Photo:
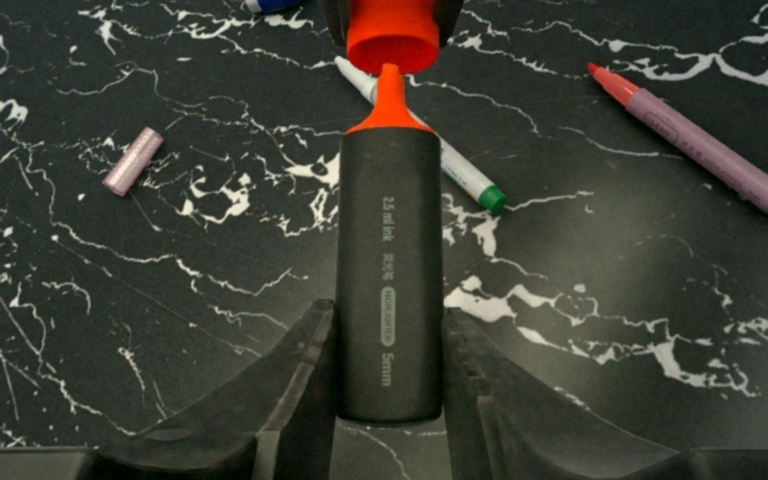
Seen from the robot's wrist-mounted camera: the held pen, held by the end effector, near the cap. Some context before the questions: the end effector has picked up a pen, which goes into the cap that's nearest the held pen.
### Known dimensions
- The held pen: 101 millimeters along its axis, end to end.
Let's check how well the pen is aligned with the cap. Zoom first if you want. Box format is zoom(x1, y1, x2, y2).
zoom(340, 10, 480, 150)
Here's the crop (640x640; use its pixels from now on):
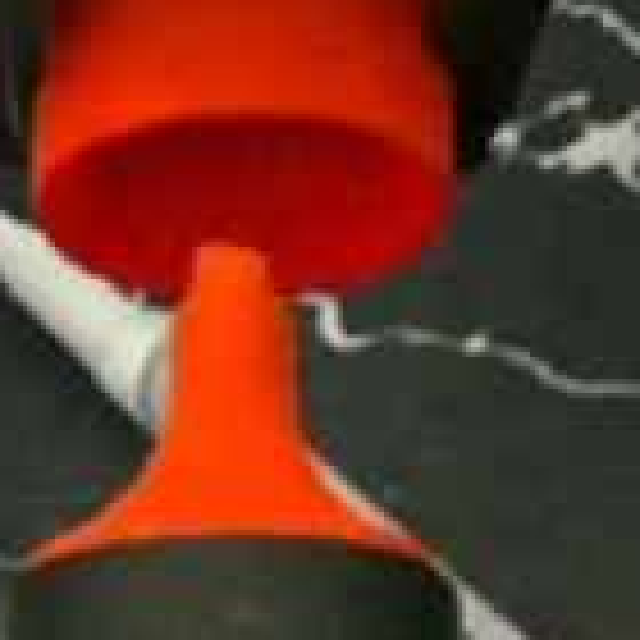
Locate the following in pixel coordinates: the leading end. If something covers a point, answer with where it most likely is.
(230, 243)
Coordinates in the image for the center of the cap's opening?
(240, 208)
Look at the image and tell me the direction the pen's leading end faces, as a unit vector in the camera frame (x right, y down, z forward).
[0.01, -0.92, 0.39]
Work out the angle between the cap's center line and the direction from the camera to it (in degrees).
45°
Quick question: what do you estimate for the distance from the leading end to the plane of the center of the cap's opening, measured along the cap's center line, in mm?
2.8 mm
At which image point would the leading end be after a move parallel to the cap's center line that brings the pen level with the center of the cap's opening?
(231, 210)
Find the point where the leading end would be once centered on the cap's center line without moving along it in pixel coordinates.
(239, 242)
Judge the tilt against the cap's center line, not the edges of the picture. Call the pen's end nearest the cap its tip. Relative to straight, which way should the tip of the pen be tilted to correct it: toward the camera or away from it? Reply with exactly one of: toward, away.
away
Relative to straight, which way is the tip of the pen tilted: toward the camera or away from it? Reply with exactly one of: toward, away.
toward
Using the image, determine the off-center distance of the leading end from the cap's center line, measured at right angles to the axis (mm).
0.6 mm
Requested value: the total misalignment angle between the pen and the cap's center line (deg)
5°
